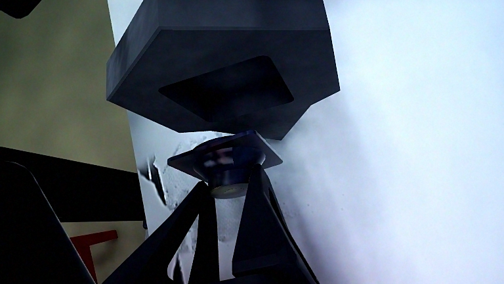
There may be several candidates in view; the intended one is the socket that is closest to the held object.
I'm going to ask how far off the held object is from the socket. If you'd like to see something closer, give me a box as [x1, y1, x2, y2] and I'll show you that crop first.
[110, 30, 340, 260]
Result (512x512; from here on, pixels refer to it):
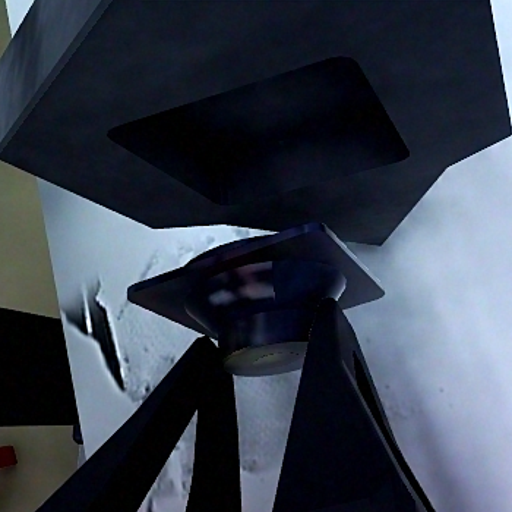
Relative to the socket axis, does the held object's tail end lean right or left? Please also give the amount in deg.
Right, 2°
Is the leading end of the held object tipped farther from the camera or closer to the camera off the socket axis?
Farther
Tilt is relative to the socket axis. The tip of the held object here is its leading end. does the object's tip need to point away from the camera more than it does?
no
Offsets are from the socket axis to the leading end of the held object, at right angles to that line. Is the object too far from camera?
Yes
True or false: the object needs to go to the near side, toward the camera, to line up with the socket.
True
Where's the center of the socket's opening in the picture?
(273, 146)
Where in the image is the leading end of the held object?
(262, 272)
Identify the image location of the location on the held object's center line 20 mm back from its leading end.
(273, 342)
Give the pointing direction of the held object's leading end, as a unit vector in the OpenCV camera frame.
[-0.17, -0.89, 0.43]
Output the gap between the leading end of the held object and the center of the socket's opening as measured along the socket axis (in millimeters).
19.5 mm
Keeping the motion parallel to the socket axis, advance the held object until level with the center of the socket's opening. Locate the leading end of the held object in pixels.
(255, 204)
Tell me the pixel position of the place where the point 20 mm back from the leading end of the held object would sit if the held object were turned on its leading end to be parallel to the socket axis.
(270, 346)
